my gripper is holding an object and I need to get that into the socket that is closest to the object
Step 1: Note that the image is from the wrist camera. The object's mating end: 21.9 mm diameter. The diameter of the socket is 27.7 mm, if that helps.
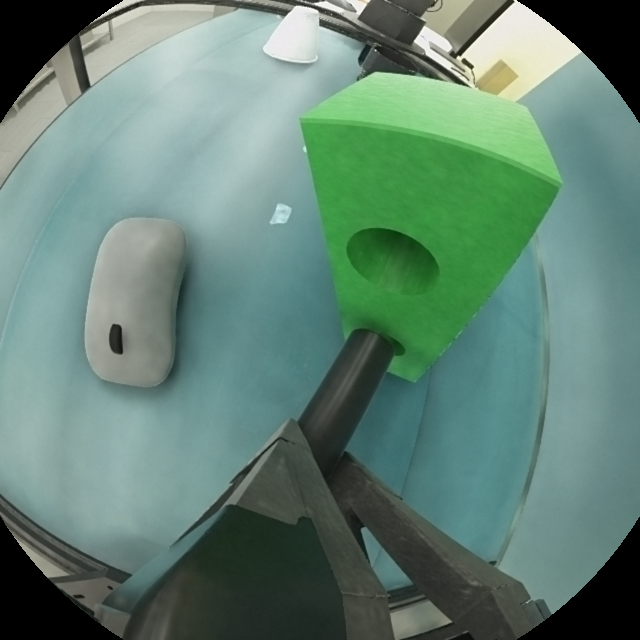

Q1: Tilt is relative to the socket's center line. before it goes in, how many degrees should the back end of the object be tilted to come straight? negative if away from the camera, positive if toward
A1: -7°
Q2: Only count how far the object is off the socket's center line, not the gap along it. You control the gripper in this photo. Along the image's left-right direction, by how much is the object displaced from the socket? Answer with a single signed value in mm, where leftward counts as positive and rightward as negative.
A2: +3 mm
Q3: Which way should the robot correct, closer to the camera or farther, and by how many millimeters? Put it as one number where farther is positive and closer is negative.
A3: +13 mm
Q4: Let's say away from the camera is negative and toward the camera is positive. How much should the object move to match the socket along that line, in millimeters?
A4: -13 mm
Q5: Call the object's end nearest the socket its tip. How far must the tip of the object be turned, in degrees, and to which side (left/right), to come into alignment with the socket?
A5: 3 degrees, left
